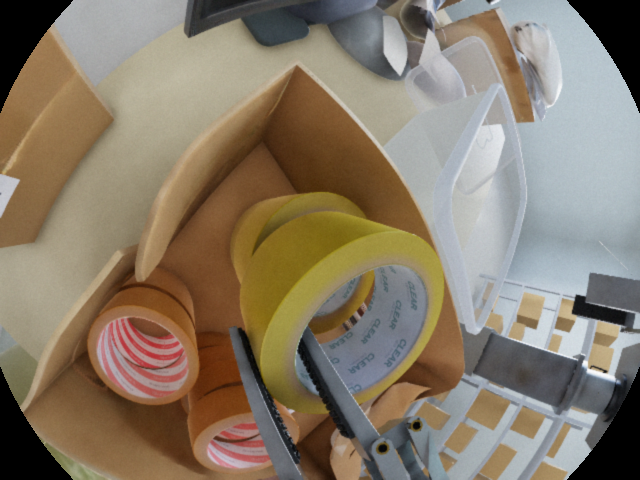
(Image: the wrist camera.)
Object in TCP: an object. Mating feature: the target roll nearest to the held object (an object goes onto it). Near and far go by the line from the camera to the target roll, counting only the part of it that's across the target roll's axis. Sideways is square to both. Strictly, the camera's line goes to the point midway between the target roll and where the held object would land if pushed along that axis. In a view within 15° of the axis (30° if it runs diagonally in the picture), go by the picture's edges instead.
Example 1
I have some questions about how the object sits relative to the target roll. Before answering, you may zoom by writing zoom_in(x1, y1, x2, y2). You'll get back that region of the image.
zoom_in(200, 130, 490, 420)
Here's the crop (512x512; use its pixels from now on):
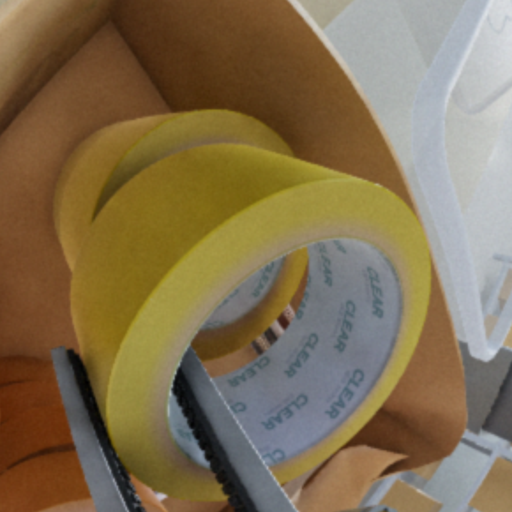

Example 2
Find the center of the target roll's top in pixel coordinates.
[218, 243]

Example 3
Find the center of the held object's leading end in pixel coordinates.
[215, 287]

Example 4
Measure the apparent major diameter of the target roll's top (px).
260 px

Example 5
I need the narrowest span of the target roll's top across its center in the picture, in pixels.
218 px

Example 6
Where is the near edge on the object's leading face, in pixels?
[88, 227]

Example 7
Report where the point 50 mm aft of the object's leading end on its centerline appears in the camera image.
[284, 354]

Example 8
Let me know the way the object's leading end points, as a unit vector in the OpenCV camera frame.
[-0.42, -0.24, 0.87]

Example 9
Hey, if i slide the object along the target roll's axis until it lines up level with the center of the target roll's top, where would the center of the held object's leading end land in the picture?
[194, 275]

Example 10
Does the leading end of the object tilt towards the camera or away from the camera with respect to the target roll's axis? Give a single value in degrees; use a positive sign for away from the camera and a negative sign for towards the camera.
2

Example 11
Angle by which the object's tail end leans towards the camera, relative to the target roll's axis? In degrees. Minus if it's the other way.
2

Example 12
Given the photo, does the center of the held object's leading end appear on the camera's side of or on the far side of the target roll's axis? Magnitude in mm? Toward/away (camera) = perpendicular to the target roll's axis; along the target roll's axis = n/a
camera's side, 4.2 mm

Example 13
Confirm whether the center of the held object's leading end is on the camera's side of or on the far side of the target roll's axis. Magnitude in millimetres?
camera's side, 4.2 mm
